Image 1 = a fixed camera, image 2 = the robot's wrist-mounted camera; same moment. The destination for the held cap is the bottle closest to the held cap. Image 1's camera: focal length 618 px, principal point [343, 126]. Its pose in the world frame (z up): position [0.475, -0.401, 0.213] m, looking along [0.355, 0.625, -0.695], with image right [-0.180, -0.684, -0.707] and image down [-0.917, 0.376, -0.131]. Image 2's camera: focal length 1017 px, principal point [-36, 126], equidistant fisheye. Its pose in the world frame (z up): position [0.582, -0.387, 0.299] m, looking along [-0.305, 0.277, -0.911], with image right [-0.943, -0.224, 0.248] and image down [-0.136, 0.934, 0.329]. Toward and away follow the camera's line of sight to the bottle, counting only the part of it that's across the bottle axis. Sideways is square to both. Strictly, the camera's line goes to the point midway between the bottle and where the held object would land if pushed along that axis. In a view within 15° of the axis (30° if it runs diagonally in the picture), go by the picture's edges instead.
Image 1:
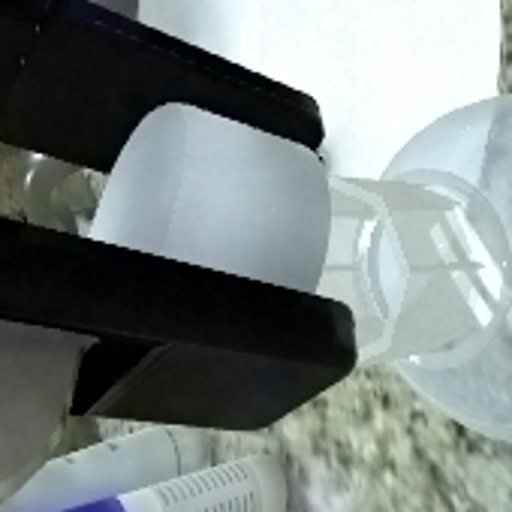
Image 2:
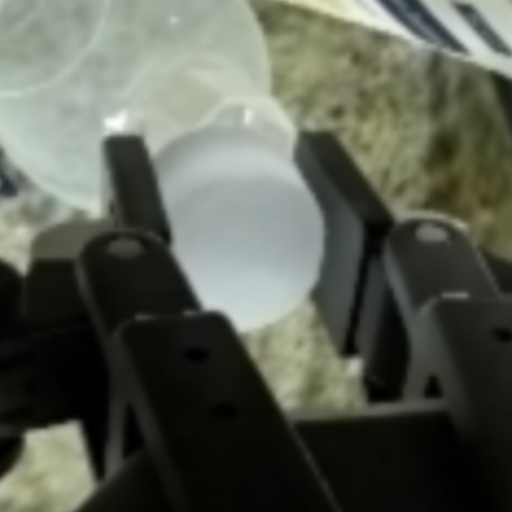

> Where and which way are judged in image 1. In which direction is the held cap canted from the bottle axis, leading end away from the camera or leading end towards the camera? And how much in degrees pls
towards, 9°
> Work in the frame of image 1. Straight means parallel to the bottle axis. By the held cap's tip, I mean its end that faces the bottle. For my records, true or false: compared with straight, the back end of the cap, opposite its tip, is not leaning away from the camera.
False
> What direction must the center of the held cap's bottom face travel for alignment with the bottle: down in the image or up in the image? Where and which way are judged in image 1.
down
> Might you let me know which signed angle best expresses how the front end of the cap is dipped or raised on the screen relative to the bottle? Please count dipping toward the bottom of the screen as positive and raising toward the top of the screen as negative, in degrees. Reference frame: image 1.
+14°
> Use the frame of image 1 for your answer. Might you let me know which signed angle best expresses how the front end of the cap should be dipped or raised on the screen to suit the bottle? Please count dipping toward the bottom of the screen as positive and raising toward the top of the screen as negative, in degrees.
-14°
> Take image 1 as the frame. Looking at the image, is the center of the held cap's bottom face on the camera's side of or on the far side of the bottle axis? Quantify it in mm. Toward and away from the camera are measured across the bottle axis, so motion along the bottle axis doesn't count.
far side, 8.1 mm
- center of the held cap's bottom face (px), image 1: [266, 251]
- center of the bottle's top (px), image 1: [333, 271]
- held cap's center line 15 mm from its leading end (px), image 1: [155, 222]
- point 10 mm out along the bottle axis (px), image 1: [270, 274]
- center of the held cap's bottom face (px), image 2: [217, 204]
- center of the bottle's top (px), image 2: [239, 157]
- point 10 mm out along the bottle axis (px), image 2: [269, 179]
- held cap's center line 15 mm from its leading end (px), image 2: [235, 247]
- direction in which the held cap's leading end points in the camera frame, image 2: [0.04, -0.37, 0.93]
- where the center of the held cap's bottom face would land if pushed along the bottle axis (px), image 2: [206, 194]
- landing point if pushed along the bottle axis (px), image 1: [291, 251]
